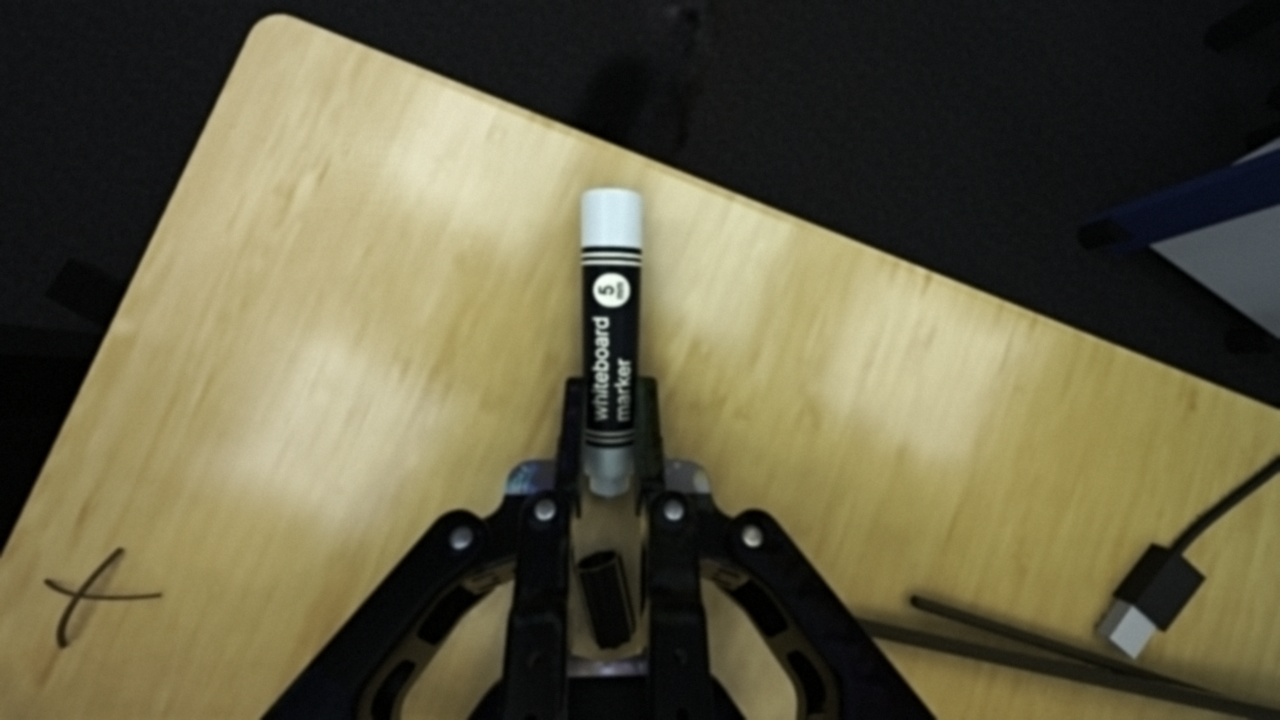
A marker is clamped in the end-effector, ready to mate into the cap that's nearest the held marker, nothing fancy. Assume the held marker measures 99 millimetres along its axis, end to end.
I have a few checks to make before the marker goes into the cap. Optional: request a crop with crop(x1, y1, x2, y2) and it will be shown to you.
crop(470, 300, 780, 610)
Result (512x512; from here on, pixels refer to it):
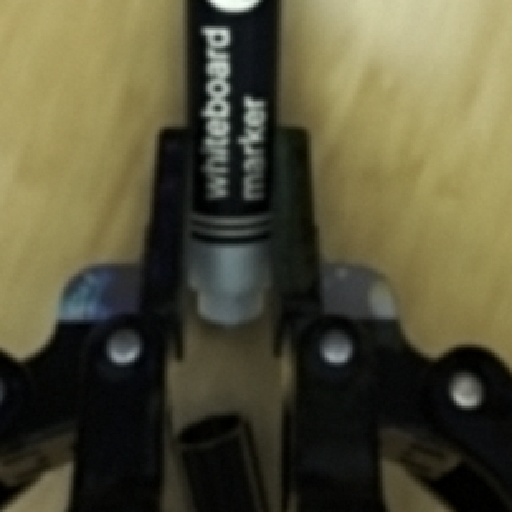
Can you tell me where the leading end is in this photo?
(230, 328)
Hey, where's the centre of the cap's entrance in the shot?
(209, 429)
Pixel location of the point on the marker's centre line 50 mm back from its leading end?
(232, 88)
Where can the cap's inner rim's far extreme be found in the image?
(207, 417)
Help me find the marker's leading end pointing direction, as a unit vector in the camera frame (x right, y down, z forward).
[-0.02, 0.99, 0.15]
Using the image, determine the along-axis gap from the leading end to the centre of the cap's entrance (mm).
18.4 mm
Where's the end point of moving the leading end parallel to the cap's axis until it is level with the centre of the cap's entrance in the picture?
(251, 416)
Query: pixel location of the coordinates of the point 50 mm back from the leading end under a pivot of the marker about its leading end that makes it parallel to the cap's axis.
(172, 93)
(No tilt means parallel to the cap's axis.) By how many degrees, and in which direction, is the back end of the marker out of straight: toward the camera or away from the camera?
13.5°, toward the camera
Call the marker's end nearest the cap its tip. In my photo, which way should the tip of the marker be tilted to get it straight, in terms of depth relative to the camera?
Toward the camera
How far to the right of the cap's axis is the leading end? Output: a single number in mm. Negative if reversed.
8.8
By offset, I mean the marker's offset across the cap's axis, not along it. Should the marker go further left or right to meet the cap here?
left
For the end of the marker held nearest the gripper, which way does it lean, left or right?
right
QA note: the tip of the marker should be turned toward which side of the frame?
Right
